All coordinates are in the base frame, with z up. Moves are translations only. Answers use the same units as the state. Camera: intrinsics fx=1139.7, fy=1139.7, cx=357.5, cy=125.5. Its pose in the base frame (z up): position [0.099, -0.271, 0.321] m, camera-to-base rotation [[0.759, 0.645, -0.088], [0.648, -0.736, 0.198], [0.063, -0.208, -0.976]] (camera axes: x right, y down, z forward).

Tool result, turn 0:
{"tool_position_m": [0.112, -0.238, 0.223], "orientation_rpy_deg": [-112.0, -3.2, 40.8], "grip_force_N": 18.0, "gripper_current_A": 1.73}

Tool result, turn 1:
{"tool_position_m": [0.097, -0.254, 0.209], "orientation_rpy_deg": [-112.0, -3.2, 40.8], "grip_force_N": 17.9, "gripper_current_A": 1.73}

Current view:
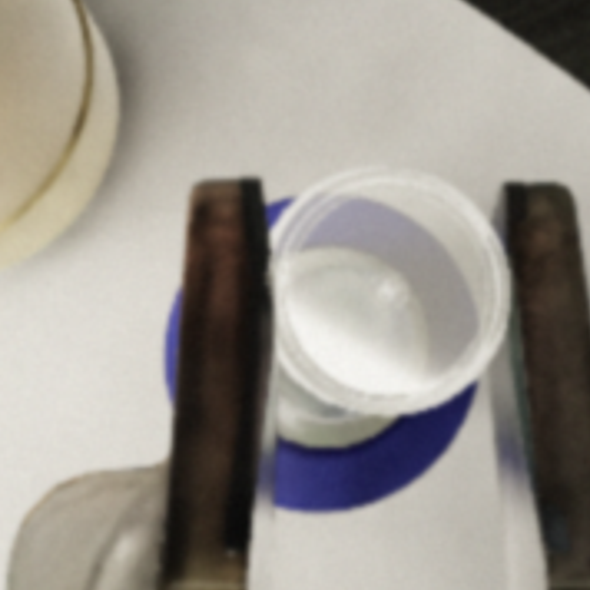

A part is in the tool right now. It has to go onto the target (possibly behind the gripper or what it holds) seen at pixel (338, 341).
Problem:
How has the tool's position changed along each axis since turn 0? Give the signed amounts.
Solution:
[-0.015, -0.016, -0.014]
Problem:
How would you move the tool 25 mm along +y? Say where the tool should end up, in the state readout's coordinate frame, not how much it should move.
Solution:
[0.097, -0.229, 0.209]
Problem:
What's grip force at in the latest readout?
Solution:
17.9 N
